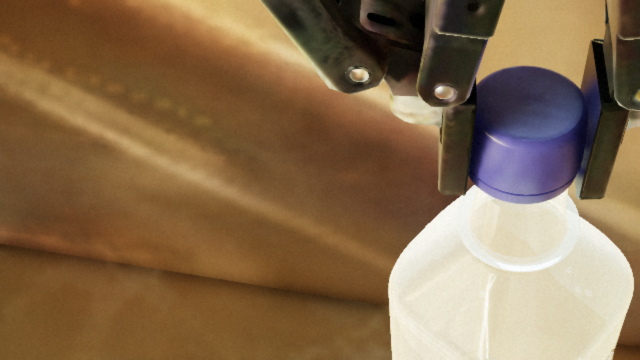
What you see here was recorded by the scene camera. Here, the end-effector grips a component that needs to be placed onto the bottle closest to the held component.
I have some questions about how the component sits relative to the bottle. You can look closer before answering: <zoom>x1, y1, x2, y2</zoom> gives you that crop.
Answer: <zoom>430, 80, 600, 250</zoom>
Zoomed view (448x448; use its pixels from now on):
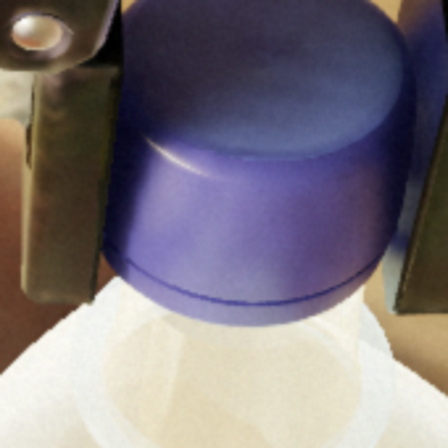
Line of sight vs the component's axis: 41 degrees
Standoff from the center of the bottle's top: 2.6 mm
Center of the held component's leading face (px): (236, 216)
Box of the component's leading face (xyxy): [86, 108, 388, 333]
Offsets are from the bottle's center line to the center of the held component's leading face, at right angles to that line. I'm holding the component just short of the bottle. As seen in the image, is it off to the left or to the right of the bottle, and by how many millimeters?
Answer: To the left, 1.3 mm
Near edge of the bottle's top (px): (234, 348)
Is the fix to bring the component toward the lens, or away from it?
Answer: Toward the lens, 2.7 mm.
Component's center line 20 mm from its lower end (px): (259, 73)
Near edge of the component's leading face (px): (221, 331)
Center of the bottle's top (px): (245, 256)
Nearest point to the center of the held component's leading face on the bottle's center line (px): (247, 238)
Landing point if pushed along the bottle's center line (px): (234, 233)
